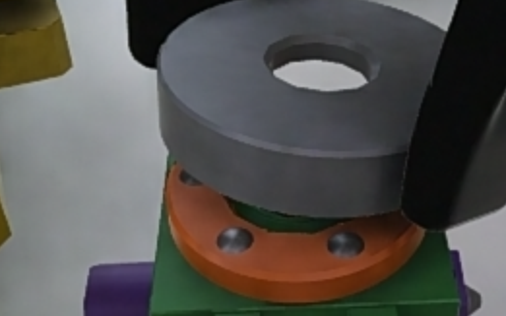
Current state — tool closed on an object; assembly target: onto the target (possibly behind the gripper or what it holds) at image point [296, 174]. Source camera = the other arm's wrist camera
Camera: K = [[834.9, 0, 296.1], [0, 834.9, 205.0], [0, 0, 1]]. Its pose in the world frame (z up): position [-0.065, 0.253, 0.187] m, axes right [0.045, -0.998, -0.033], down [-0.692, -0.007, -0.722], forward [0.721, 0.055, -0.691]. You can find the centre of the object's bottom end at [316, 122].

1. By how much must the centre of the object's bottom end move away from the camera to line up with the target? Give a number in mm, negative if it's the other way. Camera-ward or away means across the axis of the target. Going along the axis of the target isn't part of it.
-5.9
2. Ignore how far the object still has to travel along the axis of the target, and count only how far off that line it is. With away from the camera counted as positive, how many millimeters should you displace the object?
-5.9 mm
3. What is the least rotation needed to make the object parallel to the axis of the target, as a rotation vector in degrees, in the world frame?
[-5, -6, 0]
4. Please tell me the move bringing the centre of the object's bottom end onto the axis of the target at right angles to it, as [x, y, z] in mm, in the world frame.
[-6.1, 2.9, 0.0]
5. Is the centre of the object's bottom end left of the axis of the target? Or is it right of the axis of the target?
Right
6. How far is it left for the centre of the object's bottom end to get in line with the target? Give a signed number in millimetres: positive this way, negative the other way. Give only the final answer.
3.2
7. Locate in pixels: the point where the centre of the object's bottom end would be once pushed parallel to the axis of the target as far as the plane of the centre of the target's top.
[316, 148]
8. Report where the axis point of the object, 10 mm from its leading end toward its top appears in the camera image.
[321, 63]
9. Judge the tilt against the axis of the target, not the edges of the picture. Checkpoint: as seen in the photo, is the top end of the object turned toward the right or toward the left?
right
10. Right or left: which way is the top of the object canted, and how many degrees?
Right, 6 degrees
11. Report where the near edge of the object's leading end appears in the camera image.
[323, 220]
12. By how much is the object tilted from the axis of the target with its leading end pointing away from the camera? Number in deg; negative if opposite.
-6
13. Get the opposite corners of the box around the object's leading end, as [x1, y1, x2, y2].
[159, 49, 471, 220]
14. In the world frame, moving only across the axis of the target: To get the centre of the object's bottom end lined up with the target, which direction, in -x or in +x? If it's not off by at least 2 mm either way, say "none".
-x
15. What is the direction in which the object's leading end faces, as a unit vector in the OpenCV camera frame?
[-0.06, 0.79, 0.61]
